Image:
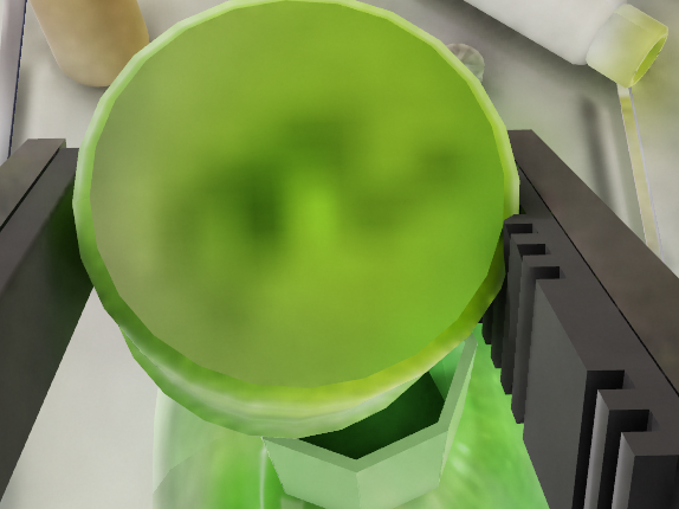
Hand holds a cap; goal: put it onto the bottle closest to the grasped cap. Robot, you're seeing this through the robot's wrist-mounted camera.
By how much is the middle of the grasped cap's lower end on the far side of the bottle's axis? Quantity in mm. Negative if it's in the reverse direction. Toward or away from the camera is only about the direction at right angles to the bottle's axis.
3
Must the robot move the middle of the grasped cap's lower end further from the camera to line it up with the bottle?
No
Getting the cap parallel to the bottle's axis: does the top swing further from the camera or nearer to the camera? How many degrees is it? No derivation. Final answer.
Further, 13 degrees
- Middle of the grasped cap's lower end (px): [283, 263]
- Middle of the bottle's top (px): [351, 347]
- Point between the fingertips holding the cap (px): [282, 199]
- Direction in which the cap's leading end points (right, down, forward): [0.00, 0.21, 0.98]
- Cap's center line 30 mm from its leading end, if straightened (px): [250, 102]
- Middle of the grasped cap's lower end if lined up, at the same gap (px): [346, 281]
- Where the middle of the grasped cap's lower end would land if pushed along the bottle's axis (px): [297, 331]
